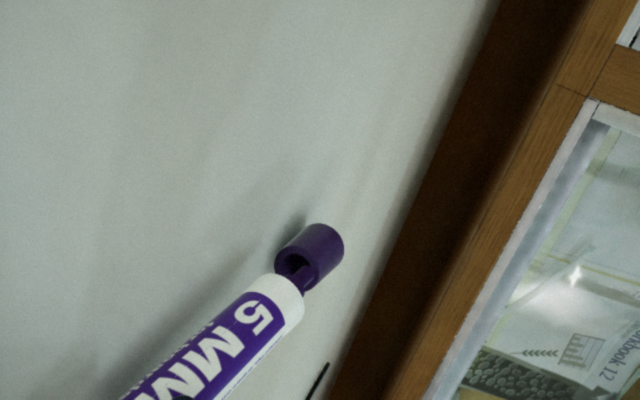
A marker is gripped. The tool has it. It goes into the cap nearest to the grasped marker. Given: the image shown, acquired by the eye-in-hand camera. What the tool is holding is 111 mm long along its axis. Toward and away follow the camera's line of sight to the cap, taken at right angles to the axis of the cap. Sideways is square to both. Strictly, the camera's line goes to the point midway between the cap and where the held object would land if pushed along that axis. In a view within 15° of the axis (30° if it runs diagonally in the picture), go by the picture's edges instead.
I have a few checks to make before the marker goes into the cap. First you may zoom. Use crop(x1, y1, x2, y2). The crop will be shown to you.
crop(250, 190, 420, 360)
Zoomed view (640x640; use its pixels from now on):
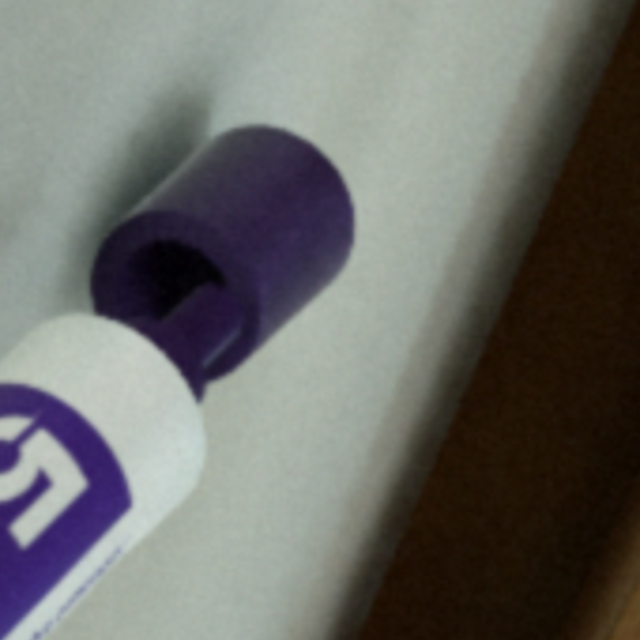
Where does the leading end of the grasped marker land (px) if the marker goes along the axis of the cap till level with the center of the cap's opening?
(262, 267)
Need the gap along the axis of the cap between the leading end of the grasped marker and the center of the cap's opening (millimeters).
8 mm
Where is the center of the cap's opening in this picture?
(173, 300)
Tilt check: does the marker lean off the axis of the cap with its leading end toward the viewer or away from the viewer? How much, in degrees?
Toward, 10°
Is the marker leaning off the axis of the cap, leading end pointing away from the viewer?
No
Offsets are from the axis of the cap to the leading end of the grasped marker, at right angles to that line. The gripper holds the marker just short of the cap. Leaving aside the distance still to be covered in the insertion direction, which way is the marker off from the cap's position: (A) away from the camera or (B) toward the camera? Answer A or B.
B
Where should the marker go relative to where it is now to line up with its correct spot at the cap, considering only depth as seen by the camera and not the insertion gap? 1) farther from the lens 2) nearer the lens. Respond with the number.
1
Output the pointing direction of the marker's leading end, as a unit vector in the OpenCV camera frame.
[0.46, -0.35, 0.82]
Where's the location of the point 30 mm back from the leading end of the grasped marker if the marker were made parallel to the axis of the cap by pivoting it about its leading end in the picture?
(72, 452)
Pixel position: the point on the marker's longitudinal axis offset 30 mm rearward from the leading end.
(29, 488)
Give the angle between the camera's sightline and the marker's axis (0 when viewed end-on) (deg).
41°
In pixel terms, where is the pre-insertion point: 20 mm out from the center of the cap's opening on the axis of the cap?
(75, 389)
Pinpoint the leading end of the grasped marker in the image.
(228, 299)
